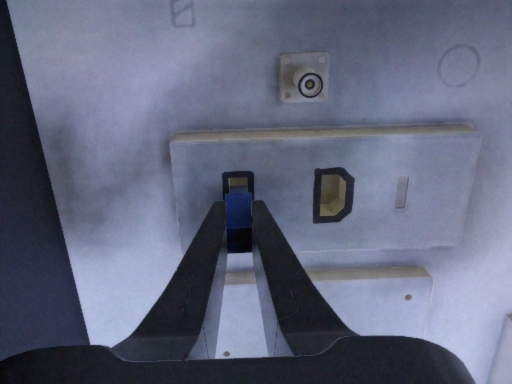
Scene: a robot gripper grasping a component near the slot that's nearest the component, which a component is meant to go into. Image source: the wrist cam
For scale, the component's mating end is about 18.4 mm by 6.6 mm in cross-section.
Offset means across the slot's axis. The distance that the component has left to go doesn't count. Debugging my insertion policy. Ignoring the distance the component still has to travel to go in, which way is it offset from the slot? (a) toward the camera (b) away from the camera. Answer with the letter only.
b
